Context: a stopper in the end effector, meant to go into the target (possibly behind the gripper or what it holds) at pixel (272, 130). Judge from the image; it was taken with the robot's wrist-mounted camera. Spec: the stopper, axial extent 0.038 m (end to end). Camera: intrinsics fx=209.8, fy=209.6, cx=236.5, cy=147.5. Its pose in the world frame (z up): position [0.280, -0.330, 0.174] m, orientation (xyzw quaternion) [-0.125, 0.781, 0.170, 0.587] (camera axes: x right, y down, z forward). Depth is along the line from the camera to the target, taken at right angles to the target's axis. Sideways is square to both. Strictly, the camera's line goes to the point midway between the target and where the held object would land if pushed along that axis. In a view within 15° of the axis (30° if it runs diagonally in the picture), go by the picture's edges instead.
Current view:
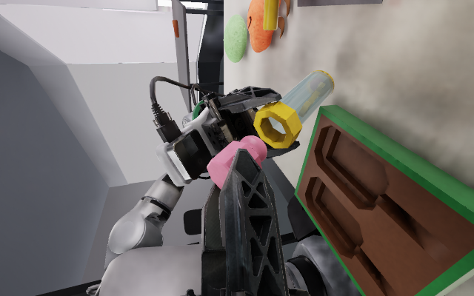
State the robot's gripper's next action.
Swing the stopper's rear end 6° to the far side, pivoting on its leading end. Move the stopper 2 mm to the far side. Then push it straight in.

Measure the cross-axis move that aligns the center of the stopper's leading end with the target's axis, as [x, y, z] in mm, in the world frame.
[1.2, 1.0, 0.3]

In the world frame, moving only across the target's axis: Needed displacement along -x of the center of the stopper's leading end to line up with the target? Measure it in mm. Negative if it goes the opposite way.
-1

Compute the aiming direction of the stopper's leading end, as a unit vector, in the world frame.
[0.56, -0.26, -0.79]
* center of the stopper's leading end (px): [256, 146]
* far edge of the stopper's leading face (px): [250, 152]
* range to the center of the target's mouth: 16.8 cm
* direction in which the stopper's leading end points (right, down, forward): [0.60, -0.55, 0.58]
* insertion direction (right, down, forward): [0.65, -0.59, 0.49]
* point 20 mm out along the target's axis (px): [256, 145]
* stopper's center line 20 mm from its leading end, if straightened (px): [238, 163]
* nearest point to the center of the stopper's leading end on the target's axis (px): [255, 146]
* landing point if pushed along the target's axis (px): [273, 129]
